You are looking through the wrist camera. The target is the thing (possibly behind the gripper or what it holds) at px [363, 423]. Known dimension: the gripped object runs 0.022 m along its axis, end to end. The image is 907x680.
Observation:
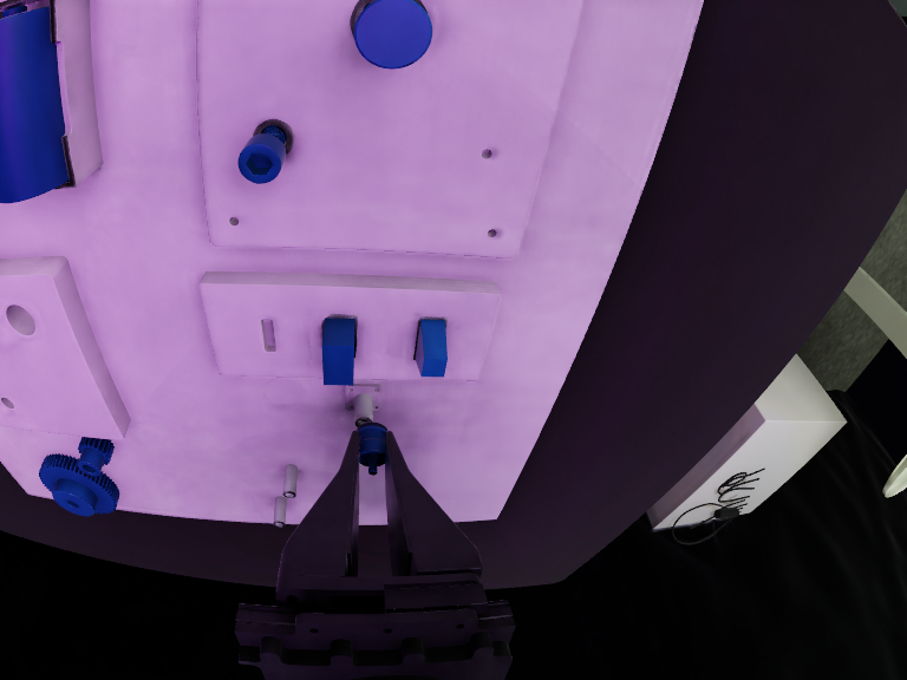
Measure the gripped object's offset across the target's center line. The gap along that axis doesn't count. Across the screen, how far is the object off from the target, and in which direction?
3.5 mm to the right

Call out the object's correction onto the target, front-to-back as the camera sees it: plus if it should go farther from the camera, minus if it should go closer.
+5.1 mm

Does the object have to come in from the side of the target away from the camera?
No
